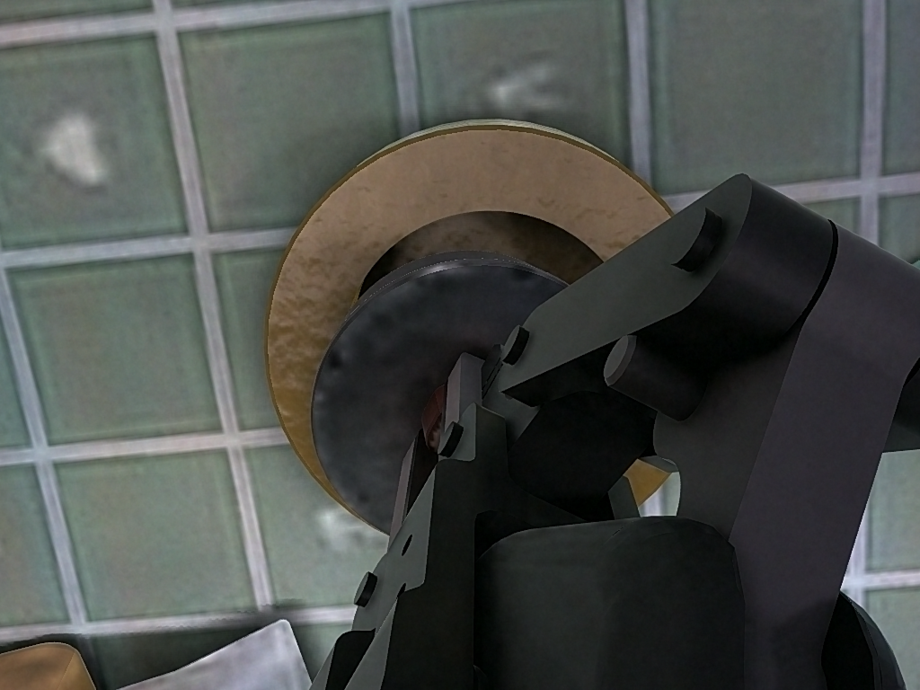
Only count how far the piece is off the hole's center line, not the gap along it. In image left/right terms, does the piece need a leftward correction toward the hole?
No

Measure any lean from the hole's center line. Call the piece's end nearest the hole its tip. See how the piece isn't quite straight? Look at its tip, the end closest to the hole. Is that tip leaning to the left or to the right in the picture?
Left

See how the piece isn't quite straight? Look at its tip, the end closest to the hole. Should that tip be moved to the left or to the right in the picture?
Right

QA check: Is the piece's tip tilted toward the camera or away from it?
The tip is tilted 6.8° toward the camera.

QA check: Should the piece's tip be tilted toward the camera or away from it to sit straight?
The tip should be tilted 6.8° away from the camera.

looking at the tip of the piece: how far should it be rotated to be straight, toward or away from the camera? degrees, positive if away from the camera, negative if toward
+6.8°

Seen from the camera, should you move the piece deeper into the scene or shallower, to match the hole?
Shallower
